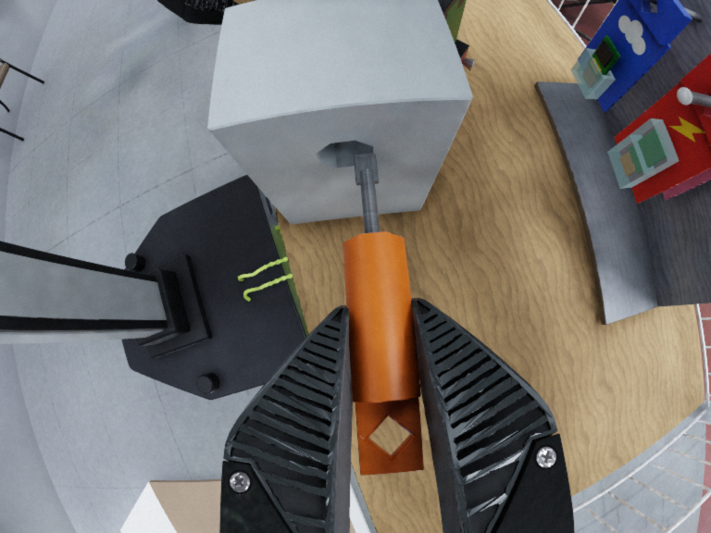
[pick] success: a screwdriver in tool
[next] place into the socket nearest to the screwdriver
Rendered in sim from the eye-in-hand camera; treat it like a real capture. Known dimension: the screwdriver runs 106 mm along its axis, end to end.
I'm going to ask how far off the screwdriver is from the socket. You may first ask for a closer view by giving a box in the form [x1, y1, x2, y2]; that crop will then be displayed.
[240, 60, 560, 380]
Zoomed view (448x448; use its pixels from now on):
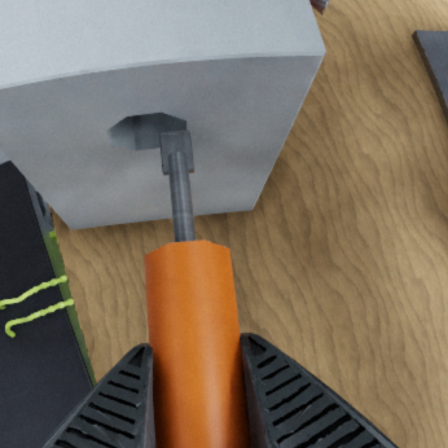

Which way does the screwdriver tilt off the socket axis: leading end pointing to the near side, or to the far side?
Far side

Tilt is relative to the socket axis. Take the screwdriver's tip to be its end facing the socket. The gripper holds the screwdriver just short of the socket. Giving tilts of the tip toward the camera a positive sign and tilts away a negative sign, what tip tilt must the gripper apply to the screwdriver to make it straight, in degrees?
+11°

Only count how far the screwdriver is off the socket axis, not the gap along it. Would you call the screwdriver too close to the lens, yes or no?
Yes

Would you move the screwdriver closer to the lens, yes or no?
No

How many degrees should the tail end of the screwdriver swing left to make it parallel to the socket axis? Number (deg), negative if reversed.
-1

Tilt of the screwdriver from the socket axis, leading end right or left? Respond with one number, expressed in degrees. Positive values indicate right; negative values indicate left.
1

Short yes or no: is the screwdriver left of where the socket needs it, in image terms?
No

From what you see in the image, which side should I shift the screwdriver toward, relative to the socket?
The left

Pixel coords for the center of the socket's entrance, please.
(147, 132)

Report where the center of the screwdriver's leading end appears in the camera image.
(174, 131)

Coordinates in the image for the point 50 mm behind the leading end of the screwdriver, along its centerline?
(192, 317)

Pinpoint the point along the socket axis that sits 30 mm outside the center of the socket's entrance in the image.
(159, 240)

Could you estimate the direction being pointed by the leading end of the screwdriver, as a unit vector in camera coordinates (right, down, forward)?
[-0.07, -0.94, 0.32]

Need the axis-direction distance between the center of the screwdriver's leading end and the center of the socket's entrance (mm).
1.7 mm

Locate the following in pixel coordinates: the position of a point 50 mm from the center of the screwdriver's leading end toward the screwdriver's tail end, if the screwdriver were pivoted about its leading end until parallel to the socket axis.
(197, 323)

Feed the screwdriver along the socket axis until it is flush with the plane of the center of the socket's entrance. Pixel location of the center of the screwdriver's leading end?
(173, 126)

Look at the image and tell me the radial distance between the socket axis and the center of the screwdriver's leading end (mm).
7.4 mm
